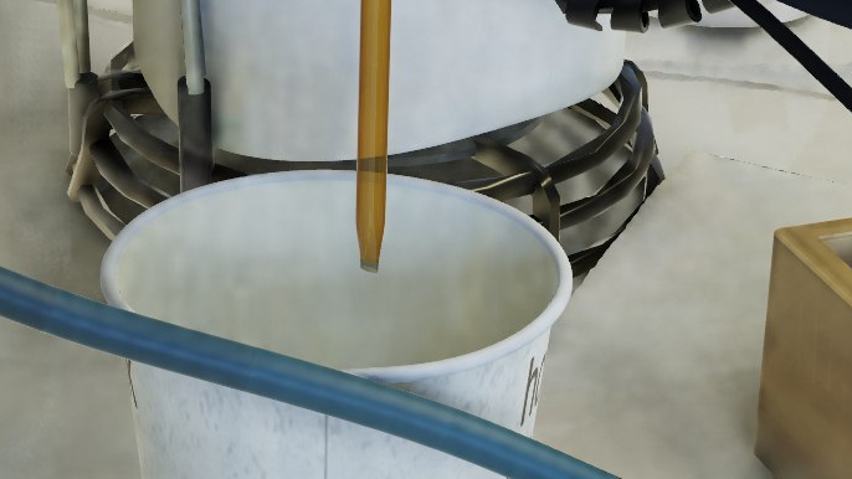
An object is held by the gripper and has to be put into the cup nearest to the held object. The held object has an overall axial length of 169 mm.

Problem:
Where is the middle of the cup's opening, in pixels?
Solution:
(336, 265)
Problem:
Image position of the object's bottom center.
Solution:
(369, 269)
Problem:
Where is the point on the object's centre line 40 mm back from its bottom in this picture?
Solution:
(374, 73)
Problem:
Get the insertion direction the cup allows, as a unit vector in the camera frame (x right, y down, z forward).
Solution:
[-0.02, 0.92, 0.40]
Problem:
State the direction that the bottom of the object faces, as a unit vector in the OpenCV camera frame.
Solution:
[-0.02, 0.90, 0.43]
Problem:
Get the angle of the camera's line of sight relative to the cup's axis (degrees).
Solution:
63.7°
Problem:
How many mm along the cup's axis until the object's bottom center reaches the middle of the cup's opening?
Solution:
5 mm
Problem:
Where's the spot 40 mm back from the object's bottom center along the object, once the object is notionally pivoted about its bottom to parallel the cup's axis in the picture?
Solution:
(373, 70)
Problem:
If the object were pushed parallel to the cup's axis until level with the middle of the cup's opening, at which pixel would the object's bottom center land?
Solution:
(368, 294)
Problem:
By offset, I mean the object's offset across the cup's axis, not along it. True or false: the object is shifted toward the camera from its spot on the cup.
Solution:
True
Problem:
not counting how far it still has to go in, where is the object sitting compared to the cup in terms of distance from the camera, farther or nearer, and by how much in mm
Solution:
nearer, 12 mm
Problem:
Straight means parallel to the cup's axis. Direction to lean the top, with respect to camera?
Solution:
Away from the camera.
